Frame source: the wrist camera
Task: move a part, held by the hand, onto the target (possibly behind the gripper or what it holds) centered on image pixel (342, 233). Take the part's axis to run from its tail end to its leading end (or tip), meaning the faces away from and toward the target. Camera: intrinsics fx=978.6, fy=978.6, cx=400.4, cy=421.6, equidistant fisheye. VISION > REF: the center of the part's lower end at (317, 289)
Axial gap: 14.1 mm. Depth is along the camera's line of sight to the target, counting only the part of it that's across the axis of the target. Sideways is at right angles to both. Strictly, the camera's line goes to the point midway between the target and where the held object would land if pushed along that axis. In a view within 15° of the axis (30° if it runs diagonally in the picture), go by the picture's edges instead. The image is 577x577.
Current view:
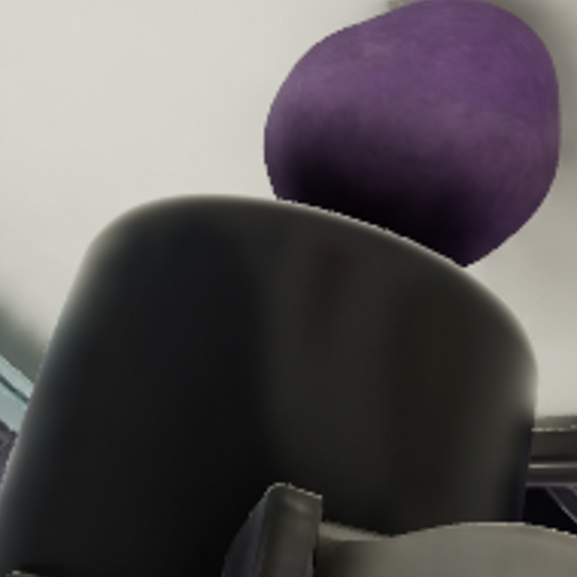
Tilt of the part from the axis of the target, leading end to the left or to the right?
Left
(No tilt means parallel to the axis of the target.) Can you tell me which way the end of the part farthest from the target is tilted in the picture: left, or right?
Right
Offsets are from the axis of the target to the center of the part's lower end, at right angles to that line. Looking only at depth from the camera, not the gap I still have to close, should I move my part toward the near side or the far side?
Toward the near side.
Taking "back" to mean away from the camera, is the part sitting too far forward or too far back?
too far back
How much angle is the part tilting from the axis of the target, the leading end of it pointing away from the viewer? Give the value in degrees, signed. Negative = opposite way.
-10
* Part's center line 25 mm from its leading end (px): (287, 391)
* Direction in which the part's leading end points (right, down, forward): [0.24, -0.94, 0.23]
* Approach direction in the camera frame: [0.39, -0.81, 0.44]
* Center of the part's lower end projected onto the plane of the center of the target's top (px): (343, 245)
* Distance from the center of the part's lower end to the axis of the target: 4.4 mm
